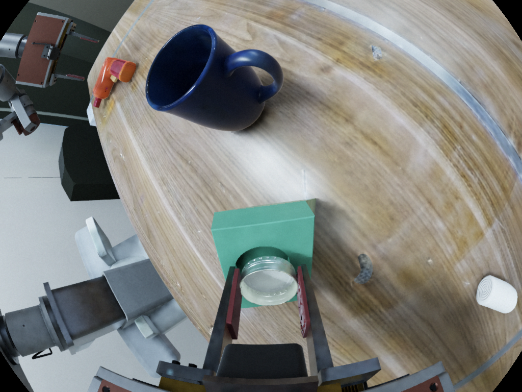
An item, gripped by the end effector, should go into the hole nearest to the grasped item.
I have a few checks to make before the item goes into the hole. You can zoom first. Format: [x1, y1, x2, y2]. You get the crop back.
[220, 220, 320, 320]
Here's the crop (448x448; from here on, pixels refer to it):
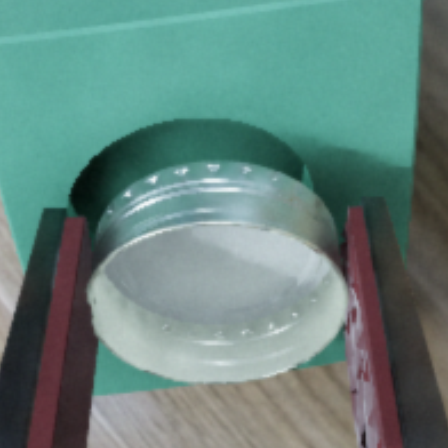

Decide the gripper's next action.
Swing the item's tail end 7° right, pivoting on its leading end. Move the item 3 mm left. Then push it straight in.

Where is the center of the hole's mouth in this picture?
[191, 213]

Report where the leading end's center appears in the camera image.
[216, 246]

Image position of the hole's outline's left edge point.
[69, 230]

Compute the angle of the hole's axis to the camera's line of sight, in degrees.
45°

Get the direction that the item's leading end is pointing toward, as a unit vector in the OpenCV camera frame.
[0.02, -0.43, 0.90]

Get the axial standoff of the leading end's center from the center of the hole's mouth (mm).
9 mm

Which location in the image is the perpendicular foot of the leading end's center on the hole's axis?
[197, 252]
